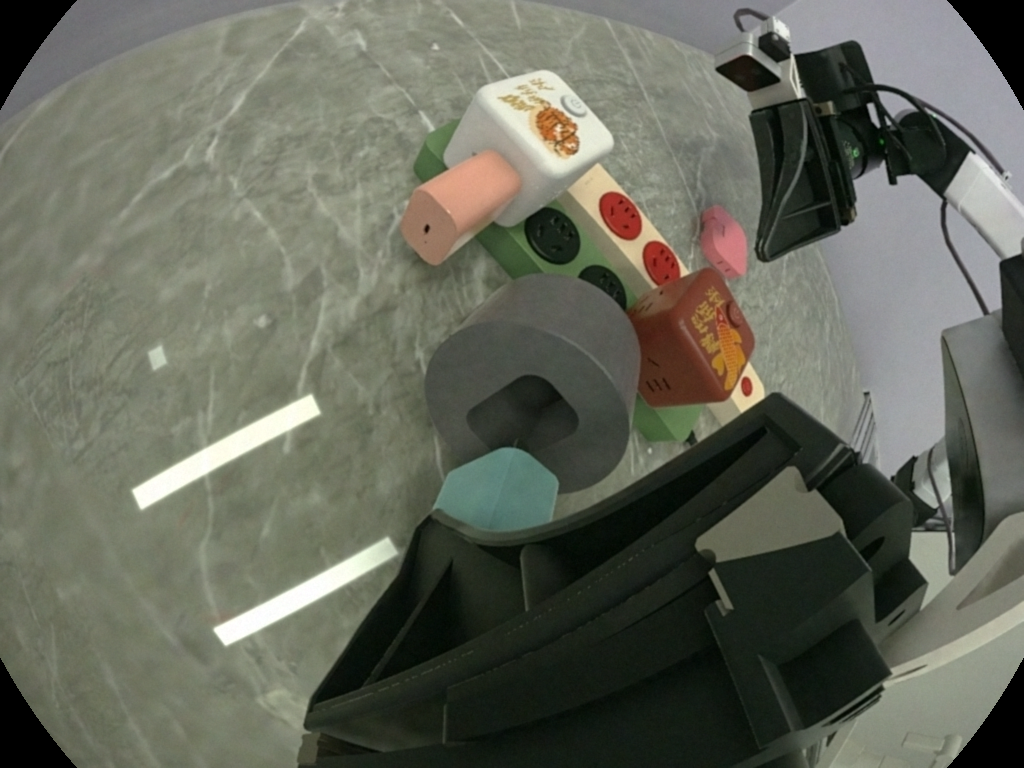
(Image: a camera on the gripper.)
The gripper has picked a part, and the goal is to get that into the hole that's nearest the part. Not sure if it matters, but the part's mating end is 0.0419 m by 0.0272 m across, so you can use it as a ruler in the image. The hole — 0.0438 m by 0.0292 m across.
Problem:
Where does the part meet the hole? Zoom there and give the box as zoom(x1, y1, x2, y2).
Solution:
zoom(420, 320, 660, 560)
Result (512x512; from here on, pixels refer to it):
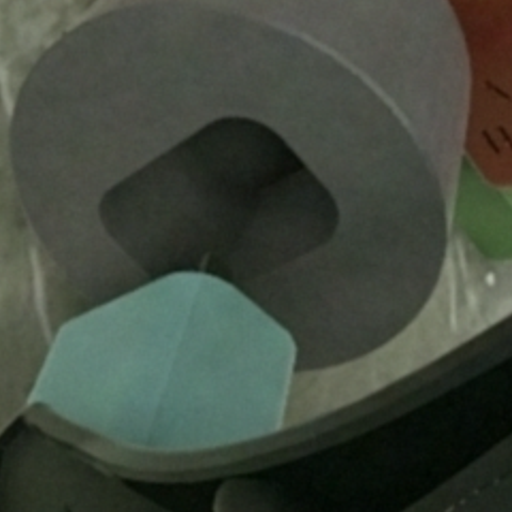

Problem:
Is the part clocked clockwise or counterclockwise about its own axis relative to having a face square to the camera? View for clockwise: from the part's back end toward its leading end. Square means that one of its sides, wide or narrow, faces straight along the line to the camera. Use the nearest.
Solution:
clockwise

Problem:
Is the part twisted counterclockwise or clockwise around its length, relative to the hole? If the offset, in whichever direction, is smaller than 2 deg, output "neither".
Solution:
neither

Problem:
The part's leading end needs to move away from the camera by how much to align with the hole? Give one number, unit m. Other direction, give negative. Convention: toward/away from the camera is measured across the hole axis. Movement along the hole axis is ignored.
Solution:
-0.0110

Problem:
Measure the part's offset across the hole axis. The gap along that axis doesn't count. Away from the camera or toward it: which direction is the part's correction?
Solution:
Toward the camera.

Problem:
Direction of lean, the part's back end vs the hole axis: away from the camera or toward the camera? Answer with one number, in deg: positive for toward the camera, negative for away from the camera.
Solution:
-4.4

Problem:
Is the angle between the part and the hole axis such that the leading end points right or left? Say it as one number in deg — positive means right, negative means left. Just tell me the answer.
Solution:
-7.2

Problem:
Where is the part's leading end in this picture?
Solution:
[195, 272]

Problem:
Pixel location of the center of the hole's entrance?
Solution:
[212, 217]

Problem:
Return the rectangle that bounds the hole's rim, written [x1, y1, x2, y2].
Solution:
[99, 117, 337, 298]

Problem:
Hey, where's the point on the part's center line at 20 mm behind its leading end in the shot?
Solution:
[166, 361]

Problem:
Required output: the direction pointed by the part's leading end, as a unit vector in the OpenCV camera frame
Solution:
[0.24, -0.64, 0.73]

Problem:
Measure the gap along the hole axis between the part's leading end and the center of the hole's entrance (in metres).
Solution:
0.0033

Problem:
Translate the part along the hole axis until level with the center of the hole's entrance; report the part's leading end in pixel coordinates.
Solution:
[201, 260]

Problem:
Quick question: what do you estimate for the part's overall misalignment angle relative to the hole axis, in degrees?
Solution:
8.5
